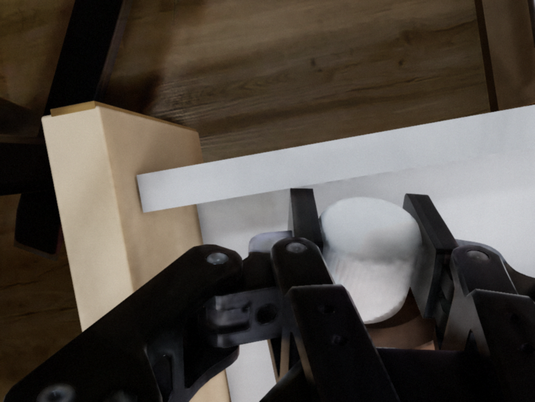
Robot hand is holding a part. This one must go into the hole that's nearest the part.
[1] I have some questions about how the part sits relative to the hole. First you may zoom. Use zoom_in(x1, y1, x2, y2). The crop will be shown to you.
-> zoom_in(240, 132, 510, 402)
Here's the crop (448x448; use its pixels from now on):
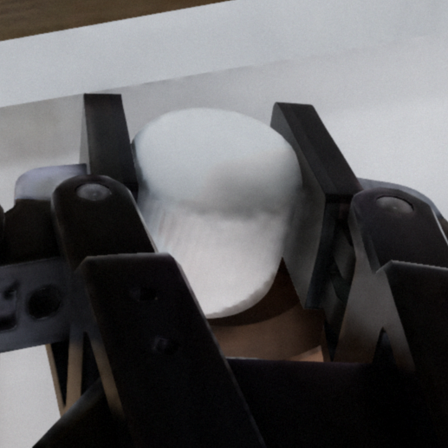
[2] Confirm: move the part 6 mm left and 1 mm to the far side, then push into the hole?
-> Not yet. That move goes the wrong way. Swing the part's tail end 14° left and 7° to the far side, pivoting on its leading end. Move the part 6 mm right and 1 mm to the far side. Then guide it straight in.
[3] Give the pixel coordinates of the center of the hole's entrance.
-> (229, 263)
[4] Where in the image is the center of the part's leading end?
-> (192, 252)
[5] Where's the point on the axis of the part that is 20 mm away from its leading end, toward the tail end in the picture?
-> (208, 170)
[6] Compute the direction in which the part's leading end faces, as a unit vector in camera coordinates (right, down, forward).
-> [-0.03, 0.80, 0.60]
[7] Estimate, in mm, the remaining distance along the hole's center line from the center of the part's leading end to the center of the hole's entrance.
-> 4 mm
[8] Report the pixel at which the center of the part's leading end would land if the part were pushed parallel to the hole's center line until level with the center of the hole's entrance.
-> (195, 271)
